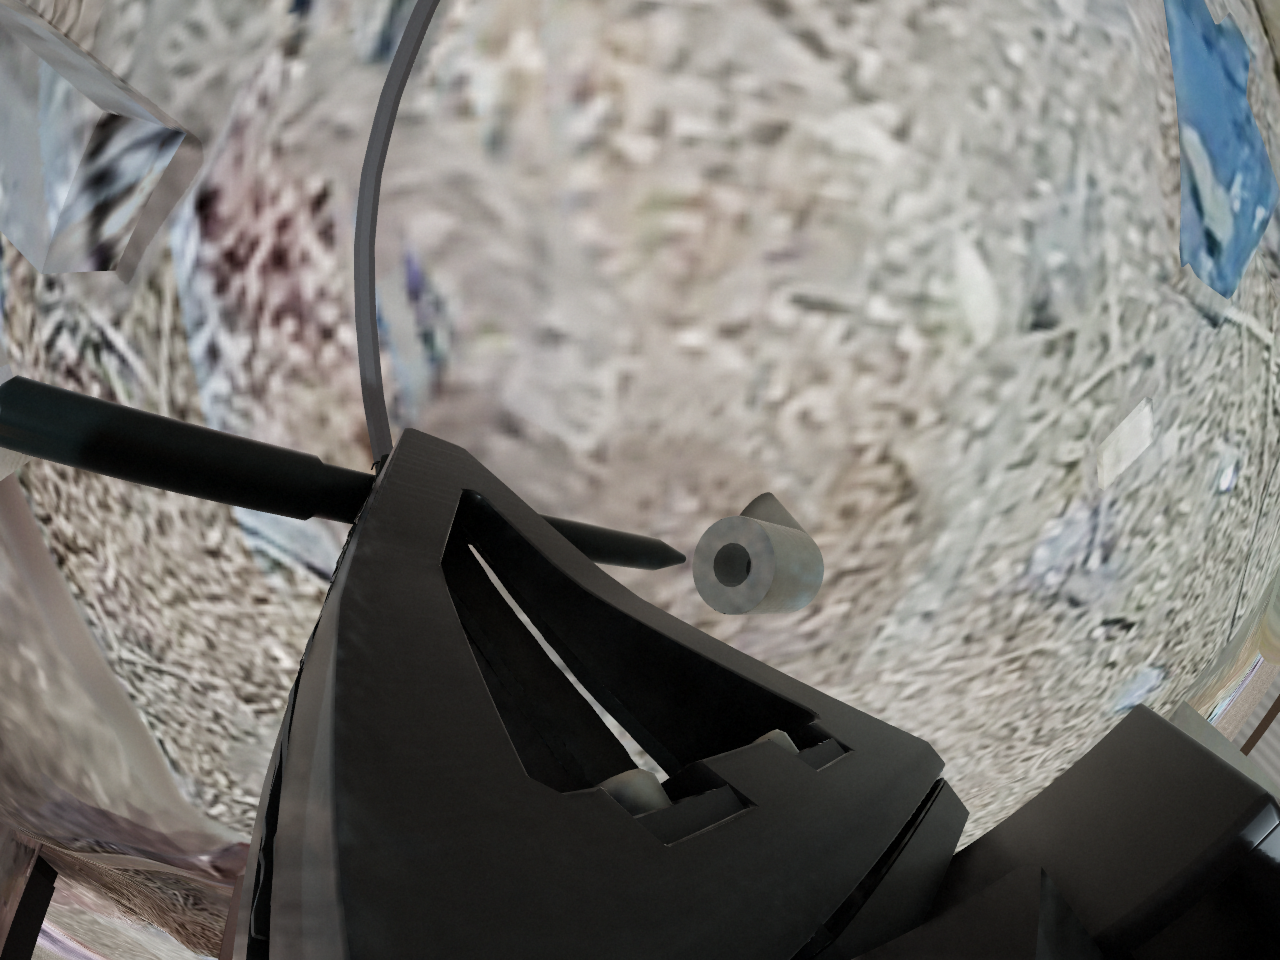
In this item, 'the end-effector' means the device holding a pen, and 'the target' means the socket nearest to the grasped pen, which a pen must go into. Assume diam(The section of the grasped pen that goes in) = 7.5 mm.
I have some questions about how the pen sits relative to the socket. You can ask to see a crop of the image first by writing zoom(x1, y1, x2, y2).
zoom(580, 430, 820, 670)
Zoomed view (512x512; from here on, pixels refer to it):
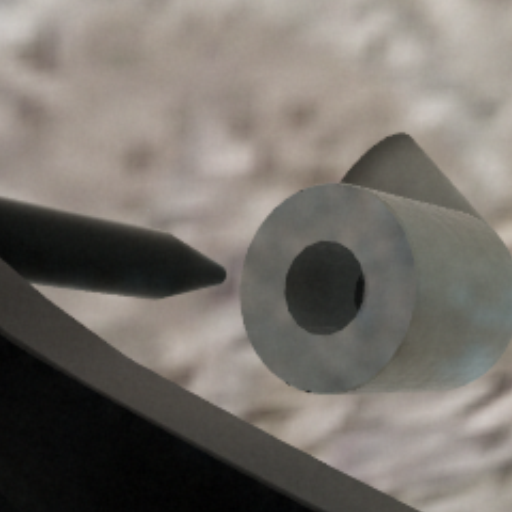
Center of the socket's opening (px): [323, 287]
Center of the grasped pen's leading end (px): [227, 276]
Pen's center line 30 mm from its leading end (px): [54, 247]
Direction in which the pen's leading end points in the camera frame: [0.61, 0.20, 0.76]
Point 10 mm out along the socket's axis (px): [279, 282]
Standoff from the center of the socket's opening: 21 mm
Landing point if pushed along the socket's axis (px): [323, 287]
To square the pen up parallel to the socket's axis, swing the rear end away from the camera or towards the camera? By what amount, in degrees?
Away, 4.1°
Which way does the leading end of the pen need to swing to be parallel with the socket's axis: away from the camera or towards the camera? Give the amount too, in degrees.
Towards, 4.1°
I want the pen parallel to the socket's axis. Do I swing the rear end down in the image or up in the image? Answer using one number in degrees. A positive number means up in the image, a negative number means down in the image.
-1.3
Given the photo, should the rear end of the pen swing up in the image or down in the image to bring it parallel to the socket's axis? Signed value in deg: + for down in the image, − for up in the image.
+1.3
